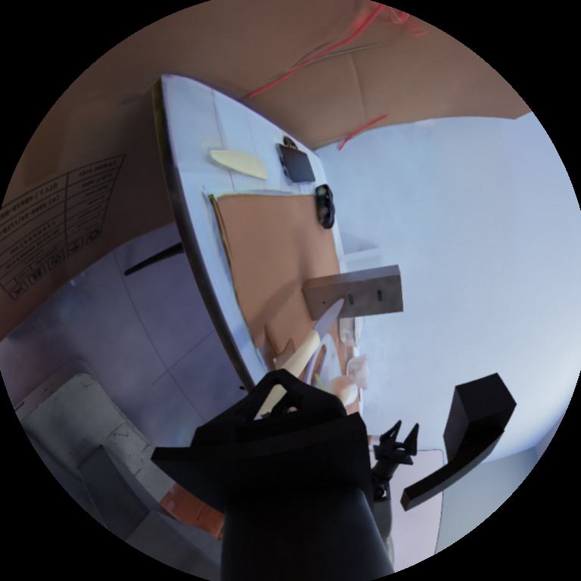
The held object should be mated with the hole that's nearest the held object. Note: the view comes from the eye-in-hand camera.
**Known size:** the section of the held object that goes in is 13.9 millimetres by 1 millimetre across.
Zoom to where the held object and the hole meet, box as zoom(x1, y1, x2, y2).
zoom(290, 260, 390, 360)
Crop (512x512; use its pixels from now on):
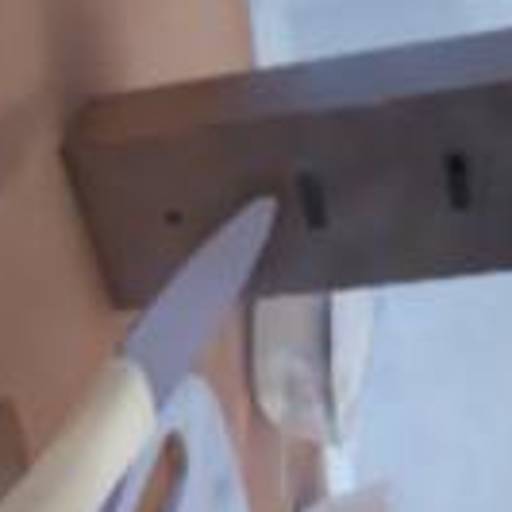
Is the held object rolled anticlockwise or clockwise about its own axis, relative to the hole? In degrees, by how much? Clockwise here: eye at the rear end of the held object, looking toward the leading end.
2.6° clockwise
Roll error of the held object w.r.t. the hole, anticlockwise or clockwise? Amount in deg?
2.6° clockwise
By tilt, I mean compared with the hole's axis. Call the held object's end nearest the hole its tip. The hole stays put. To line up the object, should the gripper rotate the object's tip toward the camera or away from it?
Rotate the tip 7.3° toward the camera.
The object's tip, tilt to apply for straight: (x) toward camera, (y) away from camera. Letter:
x
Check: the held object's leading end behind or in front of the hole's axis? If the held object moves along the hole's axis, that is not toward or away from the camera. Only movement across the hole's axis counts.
In front
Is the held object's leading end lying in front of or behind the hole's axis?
In front
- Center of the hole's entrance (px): [311, 201]
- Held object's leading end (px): [274, 200]
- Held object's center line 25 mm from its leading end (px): [247, 237]
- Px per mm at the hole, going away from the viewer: 3.0
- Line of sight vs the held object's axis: 27.8°
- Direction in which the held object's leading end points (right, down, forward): [0.49, -0.34, 0.80]
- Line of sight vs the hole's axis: 32.5°
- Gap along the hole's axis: 8 mm
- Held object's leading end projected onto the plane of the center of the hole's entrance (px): [278, 184]
